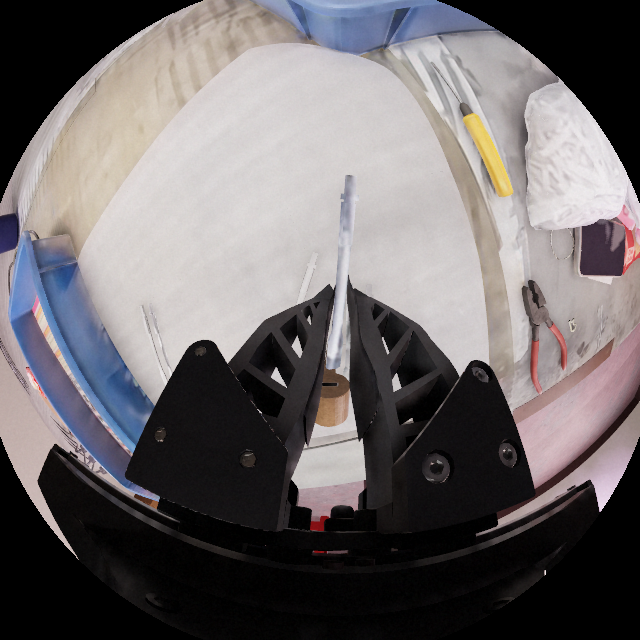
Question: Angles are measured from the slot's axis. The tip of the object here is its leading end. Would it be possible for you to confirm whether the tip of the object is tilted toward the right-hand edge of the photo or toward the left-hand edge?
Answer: It is tilted toward the left-hand edge.

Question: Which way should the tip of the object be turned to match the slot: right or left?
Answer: Right

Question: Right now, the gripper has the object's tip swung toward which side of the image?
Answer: Left

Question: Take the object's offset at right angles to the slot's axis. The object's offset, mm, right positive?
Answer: 2.2 mm

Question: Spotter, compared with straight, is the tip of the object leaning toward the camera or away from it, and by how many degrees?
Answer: Away from the camera, 7°

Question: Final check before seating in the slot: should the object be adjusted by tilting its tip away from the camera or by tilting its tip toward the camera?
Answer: It should be adjusted by tilting its tip 7° toward the camera.

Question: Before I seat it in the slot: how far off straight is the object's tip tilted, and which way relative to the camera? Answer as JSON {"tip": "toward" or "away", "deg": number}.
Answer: {"tip": "away", "deg": 7}

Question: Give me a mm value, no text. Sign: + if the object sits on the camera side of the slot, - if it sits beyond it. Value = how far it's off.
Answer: 3.0

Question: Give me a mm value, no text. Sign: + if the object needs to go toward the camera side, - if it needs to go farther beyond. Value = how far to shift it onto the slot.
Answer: -3.0
